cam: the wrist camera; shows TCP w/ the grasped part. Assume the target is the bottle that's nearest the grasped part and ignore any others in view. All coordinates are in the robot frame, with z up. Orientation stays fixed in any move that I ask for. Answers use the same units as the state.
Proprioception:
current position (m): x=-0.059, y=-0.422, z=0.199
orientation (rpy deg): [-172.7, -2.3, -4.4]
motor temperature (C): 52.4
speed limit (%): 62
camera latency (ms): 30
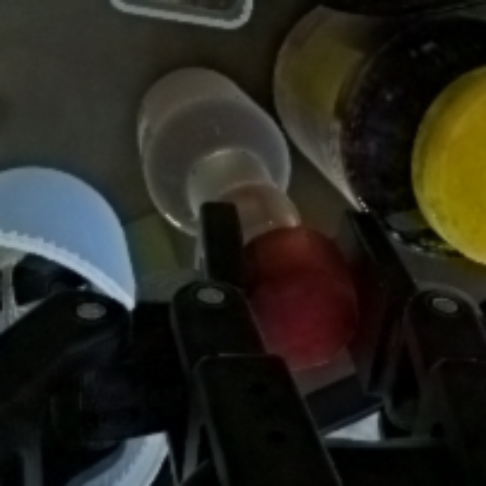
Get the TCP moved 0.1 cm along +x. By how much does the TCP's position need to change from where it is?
x=0.001, y=0.000, z=0.000
